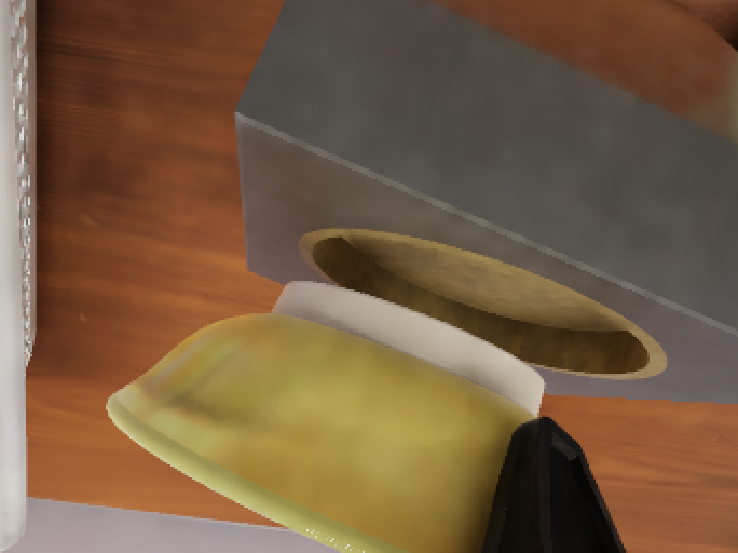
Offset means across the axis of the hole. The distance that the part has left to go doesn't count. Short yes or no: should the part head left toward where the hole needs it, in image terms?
No

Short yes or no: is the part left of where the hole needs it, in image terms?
Yes
